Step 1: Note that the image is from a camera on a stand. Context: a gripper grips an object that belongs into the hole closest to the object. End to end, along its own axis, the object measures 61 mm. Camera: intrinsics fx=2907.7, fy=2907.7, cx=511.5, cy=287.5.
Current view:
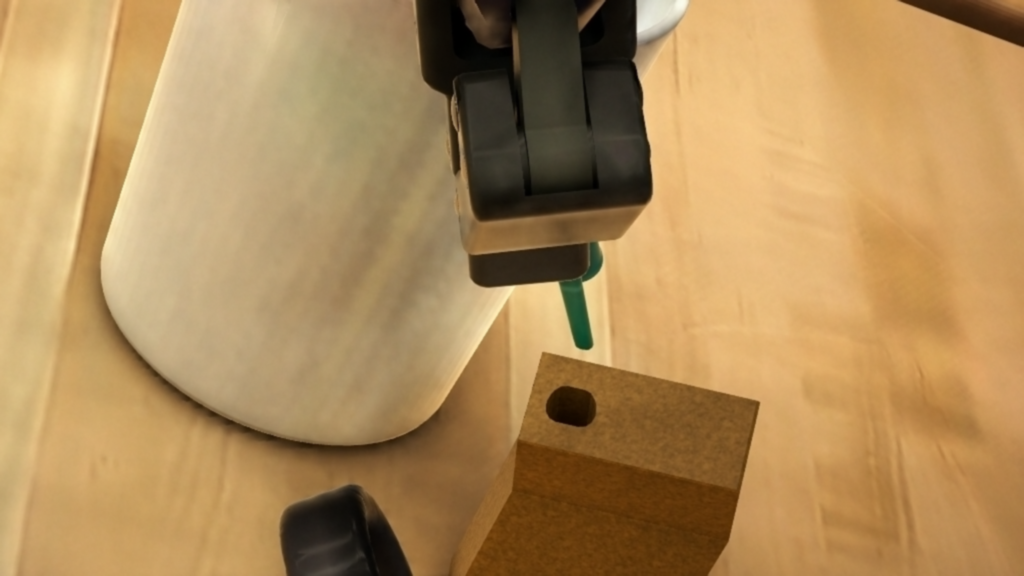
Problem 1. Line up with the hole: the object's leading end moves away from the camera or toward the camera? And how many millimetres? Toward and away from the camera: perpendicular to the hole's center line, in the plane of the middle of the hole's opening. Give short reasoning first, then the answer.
Leading end at (585, 347), hole at (571, 406)
Gap along the axis ≈ 12.8 mm
Pushed straight in, it lands at (580, 383)
Its miss has a component of 23.8 px away from the camera
Scale that way ≈ 4.29 px/mm
Offset = 23.8 / 4.29 = 5.5 mm
So: toward, 5.5 mm
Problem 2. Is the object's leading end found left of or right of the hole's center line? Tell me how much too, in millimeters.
right, 1.0 mm
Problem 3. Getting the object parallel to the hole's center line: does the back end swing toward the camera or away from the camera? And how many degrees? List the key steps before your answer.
Leading end at (585, 347)
20 mm back along its center line: (573, 291)
If it were straight, that would be at (593, 288)
The difference has a component of 5.0 px toward the camera
At about 4.38 px/mm, that's 5.0 / 4.38 = 1.1 mm
Its back end leans asin(1.1 / 20) = 3° that way, so its leading end points away from the camera
So: away, 3°
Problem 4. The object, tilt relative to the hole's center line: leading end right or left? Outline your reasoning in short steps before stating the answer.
Leading end at (585, 347)
20 mm back along its center line: (573, 291)
If it were straight, that would be at (593, 288)
The difference has a component of 19.0 px left
At about 5.35 px/mm, that's 19.0 / 5.35 = 3.6 mm
Its back end leans asin(3.6 / 20) = 10° that way, so its leading end points right
So: right
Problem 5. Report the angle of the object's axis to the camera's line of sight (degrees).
32°
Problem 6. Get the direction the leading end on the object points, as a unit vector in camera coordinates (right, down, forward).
[0.13, 0.54, 0.83]
